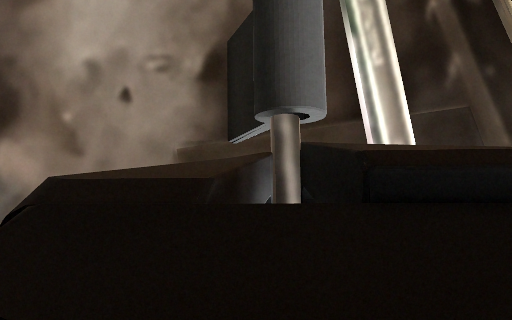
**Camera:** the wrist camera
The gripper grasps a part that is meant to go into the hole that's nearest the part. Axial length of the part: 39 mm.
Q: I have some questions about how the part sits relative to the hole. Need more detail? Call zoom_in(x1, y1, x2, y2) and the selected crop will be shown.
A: zoom_in(190, 90, 340, 240)
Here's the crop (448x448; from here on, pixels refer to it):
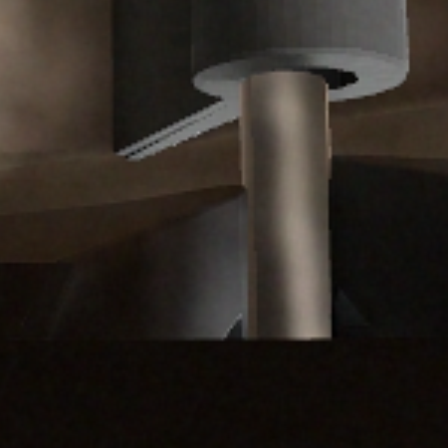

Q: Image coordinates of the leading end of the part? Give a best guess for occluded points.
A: (283,84)

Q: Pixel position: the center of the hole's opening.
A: (299,80)

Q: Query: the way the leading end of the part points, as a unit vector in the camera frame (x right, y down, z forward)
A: [-0.02, -0.98, 0.22]

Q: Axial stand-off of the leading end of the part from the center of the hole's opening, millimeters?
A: 2.3 mm

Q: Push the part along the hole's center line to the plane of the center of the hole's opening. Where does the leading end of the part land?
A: (282,59)

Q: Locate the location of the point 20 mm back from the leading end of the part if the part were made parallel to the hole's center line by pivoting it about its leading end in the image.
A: (288,305)

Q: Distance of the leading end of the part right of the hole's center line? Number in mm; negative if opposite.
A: -1.5

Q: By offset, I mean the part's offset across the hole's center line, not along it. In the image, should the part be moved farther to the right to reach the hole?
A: Yes

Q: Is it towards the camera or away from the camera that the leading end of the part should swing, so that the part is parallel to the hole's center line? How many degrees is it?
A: Towards, 5°

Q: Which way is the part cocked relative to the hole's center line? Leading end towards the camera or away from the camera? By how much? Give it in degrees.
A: Away, 5°

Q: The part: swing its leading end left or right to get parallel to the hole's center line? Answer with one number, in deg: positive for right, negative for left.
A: +1

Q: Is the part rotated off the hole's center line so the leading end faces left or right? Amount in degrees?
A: Left, 1°

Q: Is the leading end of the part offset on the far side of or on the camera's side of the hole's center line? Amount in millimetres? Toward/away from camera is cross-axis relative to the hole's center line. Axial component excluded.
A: Camera's side, 8.6 mm

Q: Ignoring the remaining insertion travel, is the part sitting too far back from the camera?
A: No.
